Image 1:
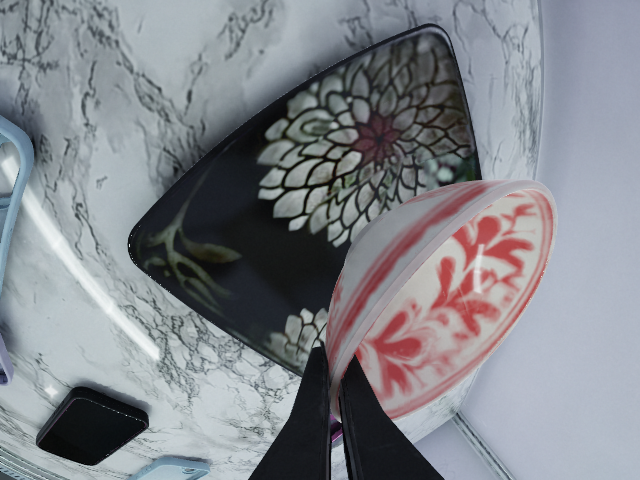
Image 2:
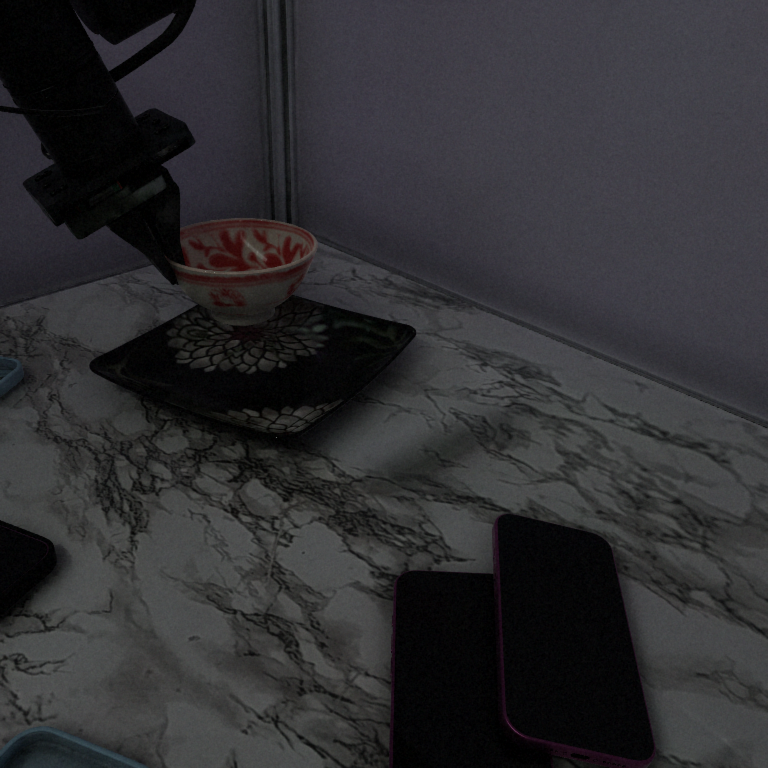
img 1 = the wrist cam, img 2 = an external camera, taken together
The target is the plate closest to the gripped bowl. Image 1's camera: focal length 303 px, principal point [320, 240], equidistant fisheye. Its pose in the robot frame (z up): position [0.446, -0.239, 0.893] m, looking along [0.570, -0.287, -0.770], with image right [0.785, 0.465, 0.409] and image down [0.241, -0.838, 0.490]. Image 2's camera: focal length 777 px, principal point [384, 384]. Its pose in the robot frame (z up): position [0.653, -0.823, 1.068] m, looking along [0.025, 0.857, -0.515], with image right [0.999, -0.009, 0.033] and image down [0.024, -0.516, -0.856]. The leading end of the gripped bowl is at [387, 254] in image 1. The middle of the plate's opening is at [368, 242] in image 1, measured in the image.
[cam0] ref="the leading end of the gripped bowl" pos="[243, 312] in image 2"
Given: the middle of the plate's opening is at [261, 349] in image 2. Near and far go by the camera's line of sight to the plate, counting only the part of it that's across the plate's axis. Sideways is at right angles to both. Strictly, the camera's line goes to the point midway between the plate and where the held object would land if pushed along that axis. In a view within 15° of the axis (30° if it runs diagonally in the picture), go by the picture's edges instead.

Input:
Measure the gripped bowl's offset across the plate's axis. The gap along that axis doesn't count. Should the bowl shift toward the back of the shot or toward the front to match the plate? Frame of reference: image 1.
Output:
Toward the back
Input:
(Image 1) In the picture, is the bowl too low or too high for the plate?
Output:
It's too high in the picture.
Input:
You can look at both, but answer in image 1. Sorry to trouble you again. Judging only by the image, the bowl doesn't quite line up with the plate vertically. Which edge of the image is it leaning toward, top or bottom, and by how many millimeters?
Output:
Top, 2.3 mm
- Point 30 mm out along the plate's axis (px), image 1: [398, 270]
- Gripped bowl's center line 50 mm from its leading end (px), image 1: [458, 319]
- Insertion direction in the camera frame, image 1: [-0.41, -0.49, 0.77]
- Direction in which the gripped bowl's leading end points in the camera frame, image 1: [-0.42, -0.48, 0.77]
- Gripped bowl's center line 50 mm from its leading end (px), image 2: [239, 251]
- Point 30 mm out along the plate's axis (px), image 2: [259, 315]
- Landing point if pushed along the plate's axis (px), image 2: [245, 345]
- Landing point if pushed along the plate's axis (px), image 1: [357, 226]
